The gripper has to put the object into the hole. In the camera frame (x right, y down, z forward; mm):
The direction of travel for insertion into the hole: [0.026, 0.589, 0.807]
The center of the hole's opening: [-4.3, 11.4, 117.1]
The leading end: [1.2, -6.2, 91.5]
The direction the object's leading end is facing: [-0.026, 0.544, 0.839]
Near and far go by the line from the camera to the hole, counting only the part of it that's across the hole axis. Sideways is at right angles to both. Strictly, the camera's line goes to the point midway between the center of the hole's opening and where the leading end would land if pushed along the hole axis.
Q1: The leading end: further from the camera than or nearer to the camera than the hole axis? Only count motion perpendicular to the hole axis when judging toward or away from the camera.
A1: nearer

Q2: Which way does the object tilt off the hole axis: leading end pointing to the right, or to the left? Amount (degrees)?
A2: left, 3°

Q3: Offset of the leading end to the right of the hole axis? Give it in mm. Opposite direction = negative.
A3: 6.2

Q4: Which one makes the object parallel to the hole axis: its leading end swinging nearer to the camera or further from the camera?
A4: nearer
